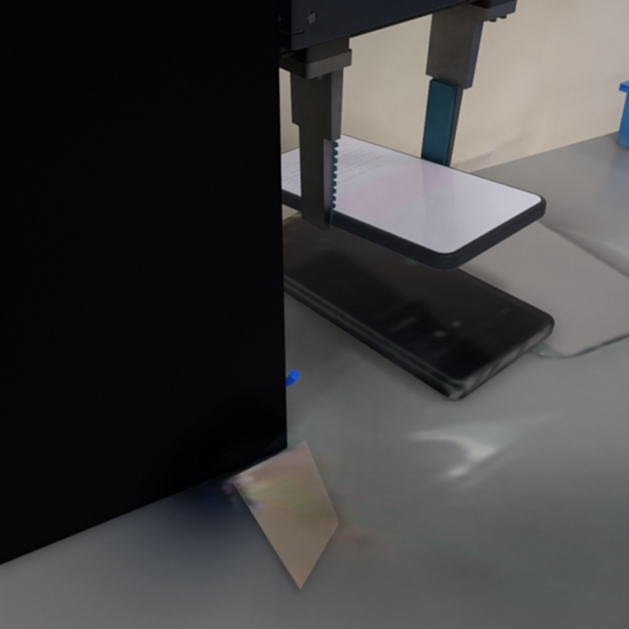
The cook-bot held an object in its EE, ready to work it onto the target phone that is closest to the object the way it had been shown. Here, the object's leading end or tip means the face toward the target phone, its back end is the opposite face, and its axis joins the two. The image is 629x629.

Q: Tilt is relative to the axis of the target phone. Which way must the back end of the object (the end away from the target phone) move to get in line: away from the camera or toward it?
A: Toward it
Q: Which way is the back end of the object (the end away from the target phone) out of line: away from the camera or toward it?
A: Away from the camera
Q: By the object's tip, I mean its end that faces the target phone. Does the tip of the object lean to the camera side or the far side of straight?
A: It leans to the camera side, by 3°.
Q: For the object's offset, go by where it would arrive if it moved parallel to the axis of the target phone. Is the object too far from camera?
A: Yes
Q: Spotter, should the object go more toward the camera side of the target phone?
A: Yes
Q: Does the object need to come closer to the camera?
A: Yes.
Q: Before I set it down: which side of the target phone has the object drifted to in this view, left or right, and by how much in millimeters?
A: Left, 1 millimeter
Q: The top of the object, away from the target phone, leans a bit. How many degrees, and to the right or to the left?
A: 4° to the left
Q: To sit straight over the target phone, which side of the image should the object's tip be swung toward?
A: Left
